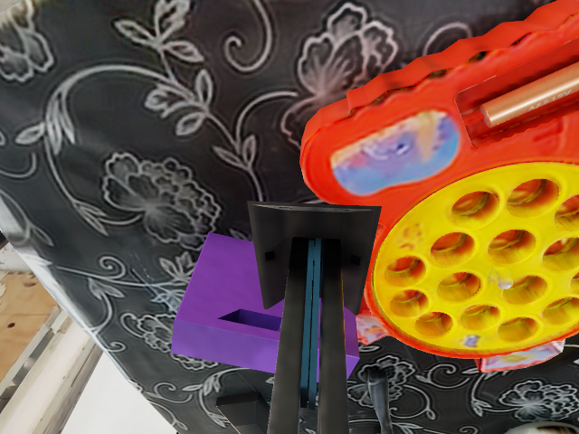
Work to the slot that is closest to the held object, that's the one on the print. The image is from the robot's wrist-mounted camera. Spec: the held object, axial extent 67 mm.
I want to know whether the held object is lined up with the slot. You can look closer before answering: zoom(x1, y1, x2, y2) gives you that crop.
zoom(120, 104, 450, 434)
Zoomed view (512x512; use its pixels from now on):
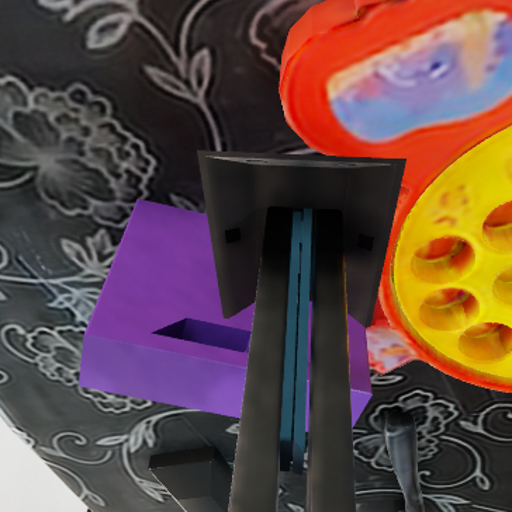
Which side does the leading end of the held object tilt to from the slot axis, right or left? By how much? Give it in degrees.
12° right
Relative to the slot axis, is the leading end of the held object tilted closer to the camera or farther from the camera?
Farther
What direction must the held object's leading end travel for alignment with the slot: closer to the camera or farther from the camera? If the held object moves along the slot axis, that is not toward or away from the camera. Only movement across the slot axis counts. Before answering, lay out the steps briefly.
Leading end at (296, 310), slot at (217, 335)
Gap along the axis ≈ 27.8 mm
Pushed straight in, it lands at (272, 368)
Its miss has a component of 11.4 px closer to the camera
Scale that way ≈ 2.57 px/mm
Offset = 11.4 / 2.57 = 4.4 mm
=> Farther
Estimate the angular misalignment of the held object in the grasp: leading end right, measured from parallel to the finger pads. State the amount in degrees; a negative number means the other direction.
0
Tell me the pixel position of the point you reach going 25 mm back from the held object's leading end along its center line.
(298, 259)
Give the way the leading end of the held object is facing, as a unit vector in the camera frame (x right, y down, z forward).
[0.03, 0.68, 0.73]
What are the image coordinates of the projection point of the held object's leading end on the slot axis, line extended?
(236, 275)
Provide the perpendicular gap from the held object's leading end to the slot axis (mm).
20.2
